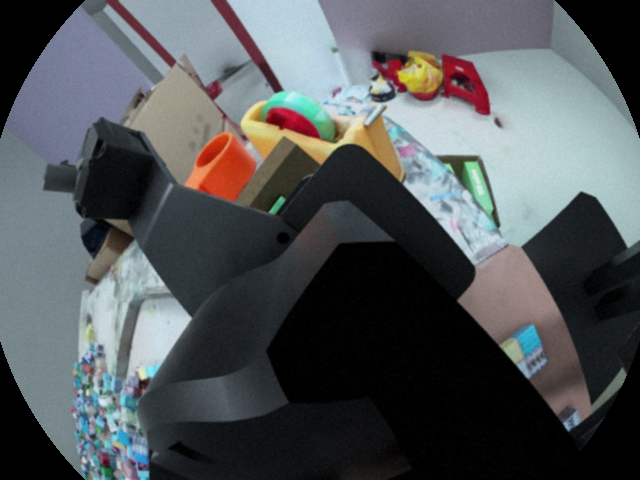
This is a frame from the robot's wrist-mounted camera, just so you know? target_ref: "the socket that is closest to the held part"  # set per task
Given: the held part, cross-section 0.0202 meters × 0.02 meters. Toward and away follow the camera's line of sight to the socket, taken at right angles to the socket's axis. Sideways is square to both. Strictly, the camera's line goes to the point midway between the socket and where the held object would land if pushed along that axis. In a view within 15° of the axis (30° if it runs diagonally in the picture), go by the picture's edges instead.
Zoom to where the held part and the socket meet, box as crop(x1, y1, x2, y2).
crop(220, 160, 320, 260)
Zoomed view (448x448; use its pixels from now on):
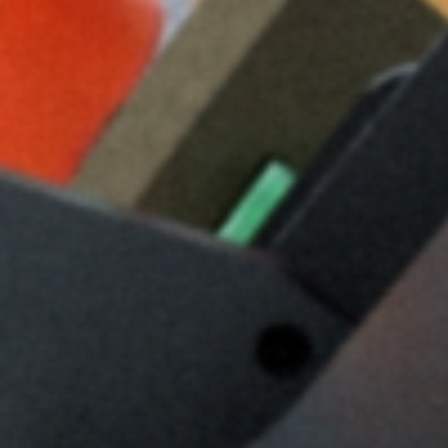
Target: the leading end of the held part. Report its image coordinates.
(268, 218)
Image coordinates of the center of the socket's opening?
(270, 221)
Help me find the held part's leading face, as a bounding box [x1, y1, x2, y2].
[200, 159, 332, 271]
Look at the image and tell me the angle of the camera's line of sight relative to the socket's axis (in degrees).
45.2
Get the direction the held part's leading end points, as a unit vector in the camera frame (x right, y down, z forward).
[-0.68, -0.66, 0.32]
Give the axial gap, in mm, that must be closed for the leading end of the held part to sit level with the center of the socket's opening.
2.9 mm
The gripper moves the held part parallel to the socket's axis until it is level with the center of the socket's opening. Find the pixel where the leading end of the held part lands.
(261, 209)
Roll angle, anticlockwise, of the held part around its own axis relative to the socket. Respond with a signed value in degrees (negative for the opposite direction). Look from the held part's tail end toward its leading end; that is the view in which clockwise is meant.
+0.5
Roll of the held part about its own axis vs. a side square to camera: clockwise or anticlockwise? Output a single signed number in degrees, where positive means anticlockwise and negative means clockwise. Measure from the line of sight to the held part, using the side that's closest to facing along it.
+15.1
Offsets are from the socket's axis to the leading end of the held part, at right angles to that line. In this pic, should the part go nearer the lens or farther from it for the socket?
Farther
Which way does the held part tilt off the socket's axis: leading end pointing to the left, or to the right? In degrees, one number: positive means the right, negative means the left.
-4.0
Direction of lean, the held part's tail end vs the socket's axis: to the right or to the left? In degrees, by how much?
4.0° right
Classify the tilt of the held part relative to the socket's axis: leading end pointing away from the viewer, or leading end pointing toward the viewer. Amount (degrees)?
13.9° toward
